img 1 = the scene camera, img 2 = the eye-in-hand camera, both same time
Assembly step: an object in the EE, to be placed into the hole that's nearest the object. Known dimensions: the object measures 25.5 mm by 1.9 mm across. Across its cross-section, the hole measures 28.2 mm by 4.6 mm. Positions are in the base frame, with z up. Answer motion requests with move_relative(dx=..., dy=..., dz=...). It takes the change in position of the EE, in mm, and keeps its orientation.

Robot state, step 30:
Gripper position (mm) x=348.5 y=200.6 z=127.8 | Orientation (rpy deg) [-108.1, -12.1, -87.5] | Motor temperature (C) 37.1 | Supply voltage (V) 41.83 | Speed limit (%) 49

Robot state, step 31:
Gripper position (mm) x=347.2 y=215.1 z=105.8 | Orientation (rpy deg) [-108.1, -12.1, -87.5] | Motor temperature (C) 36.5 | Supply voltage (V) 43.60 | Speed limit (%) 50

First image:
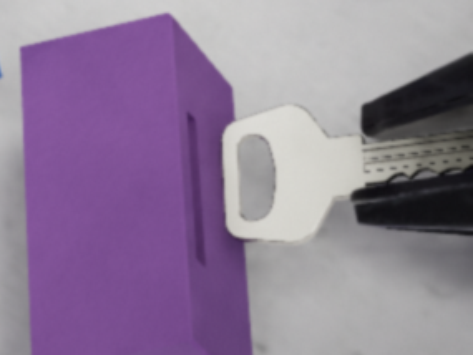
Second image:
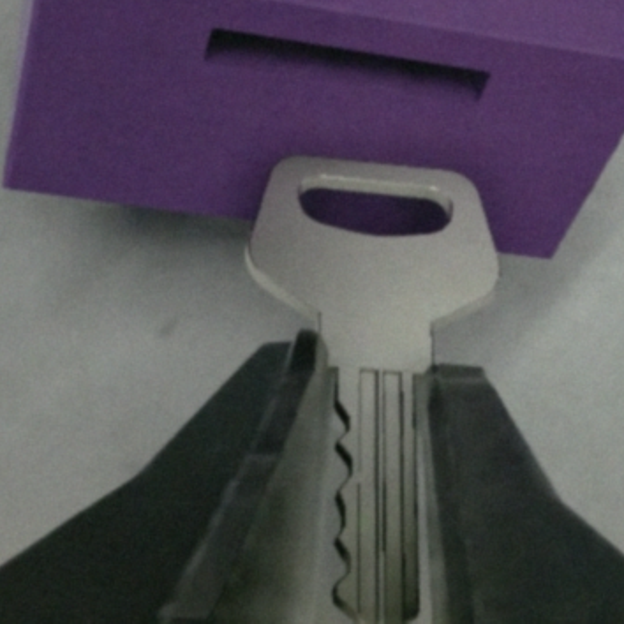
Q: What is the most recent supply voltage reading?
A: 43.60 V
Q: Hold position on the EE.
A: move_relative(dx=0.0, dy=0.0, dz=0.0)
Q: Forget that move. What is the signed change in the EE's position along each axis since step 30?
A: x=-1.3 y=14.5 z=-22.0
